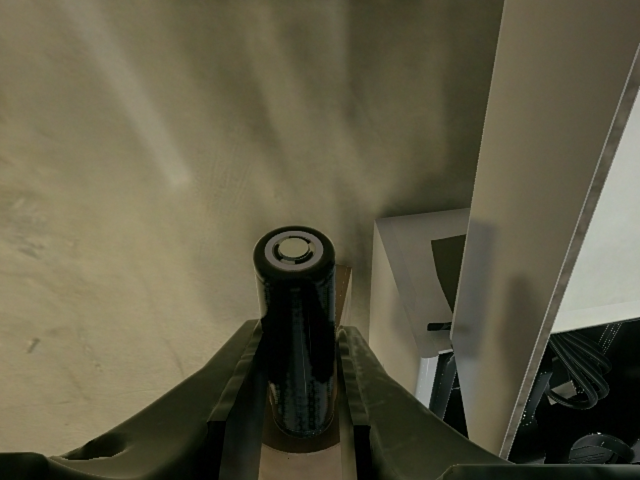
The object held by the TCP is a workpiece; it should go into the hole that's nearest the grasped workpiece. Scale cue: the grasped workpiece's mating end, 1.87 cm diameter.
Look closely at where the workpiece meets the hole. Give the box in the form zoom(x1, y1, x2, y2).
zoom(170, 150, 500, 480)
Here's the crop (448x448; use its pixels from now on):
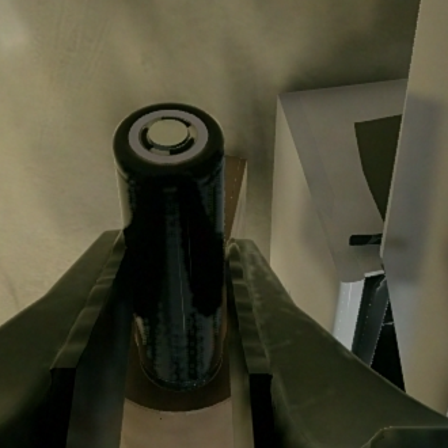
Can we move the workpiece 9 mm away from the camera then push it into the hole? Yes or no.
Yes. It's already straight, so go ahead.
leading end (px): (181, 355)
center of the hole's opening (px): (180, 325)
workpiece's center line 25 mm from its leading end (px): (177, 286)
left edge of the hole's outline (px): (133, 330)
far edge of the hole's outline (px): (176, 286)
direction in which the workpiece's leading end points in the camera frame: [0.01, 0.76, 0.65]
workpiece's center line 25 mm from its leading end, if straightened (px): (175, 288)
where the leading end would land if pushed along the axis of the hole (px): (181, 360)
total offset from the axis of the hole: 9 mm
